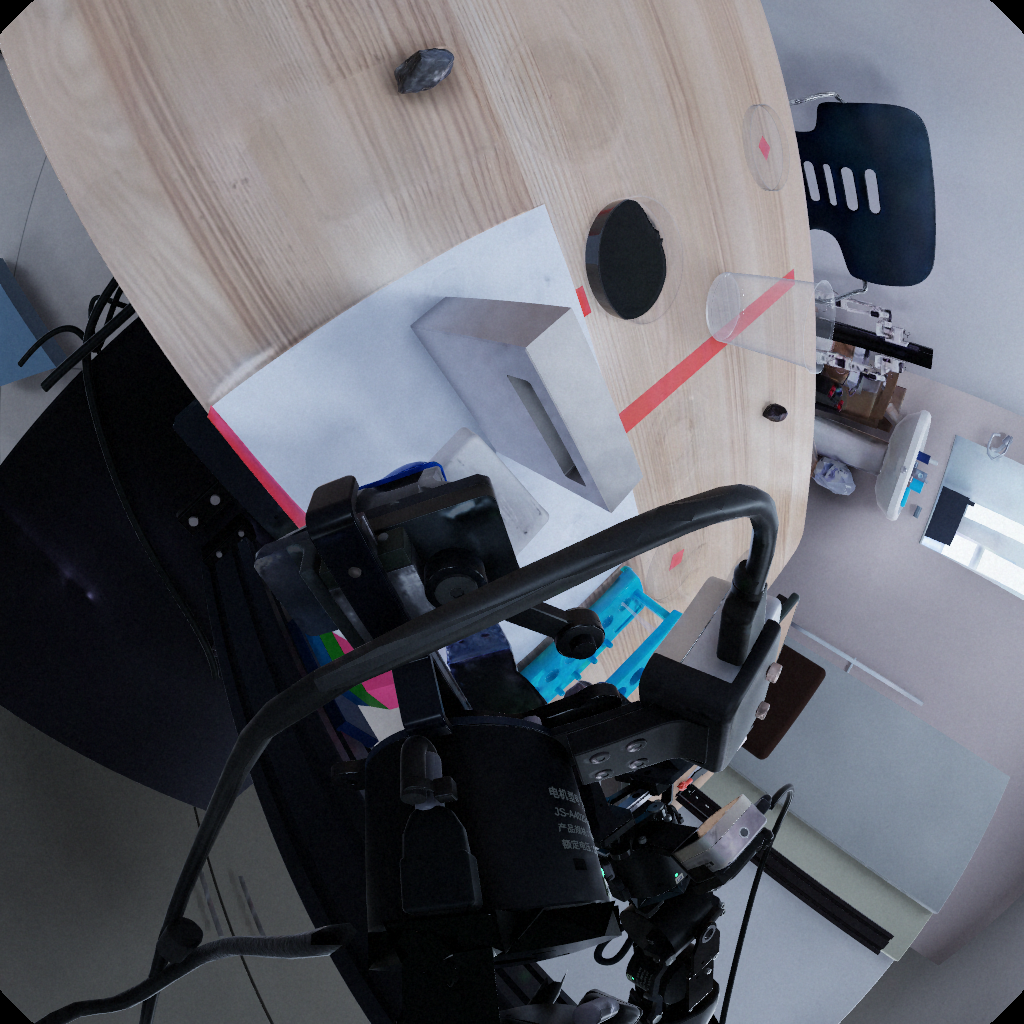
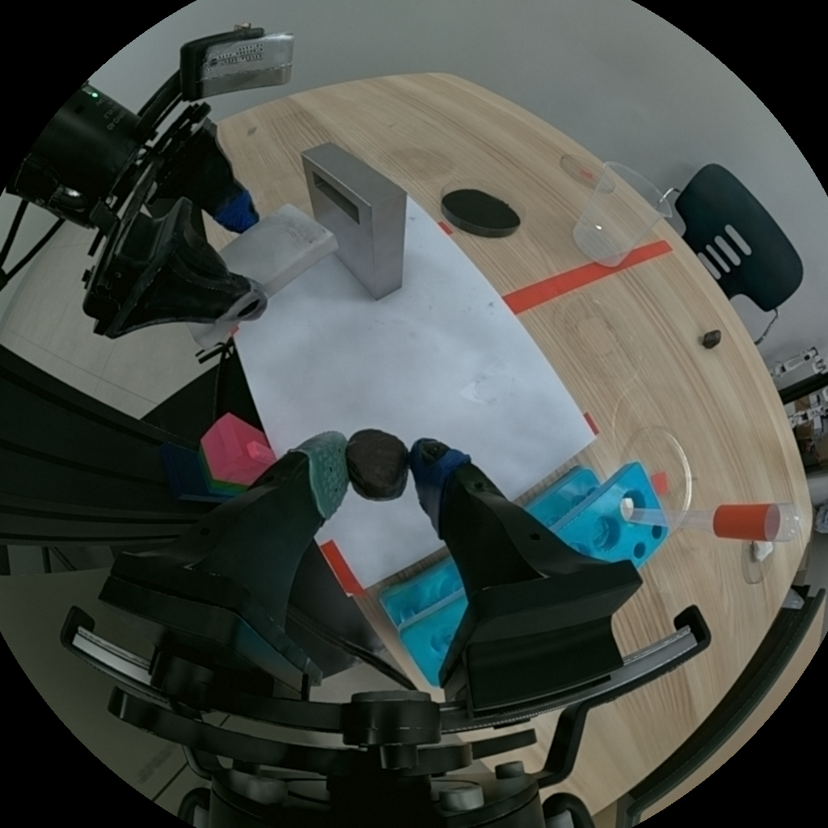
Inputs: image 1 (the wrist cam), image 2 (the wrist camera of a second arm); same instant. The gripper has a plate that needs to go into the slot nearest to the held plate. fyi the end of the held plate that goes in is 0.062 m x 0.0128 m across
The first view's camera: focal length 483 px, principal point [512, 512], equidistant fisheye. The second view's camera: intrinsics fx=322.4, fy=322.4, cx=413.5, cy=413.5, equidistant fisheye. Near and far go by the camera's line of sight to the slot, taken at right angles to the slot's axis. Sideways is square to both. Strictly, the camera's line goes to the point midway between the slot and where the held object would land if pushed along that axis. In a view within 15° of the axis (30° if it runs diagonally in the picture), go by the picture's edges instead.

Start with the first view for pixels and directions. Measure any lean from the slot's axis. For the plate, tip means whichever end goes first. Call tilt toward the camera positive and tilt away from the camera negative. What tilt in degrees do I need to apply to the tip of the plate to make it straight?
-6°

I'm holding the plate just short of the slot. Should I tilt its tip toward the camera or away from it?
Away from the camera.

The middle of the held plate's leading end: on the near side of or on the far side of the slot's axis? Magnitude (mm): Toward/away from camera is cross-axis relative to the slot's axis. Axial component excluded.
far side, 11.4 mm

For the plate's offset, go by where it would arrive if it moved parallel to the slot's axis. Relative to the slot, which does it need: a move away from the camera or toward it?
toward

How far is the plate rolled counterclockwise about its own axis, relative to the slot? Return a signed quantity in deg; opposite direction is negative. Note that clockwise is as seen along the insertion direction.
4

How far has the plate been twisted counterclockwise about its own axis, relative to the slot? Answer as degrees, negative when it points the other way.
4
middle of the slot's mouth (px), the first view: [549, 434]
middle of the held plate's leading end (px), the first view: [511, 473]
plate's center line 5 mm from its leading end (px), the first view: [503, 481]
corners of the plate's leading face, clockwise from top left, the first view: [464, 424], [478, 431], [553, 517], [538, 507]
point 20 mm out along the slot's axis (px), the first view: [517, 467]
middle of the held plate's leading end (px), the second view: [313, 222]
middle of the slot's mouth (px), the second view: [334, 195]
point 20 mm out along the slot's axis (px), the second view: [307, 207]
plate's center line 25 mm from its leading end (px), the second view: [281, 243]
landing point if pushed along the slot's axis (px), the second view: [340, 209]
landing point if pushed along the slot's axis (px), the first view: [543, 440]
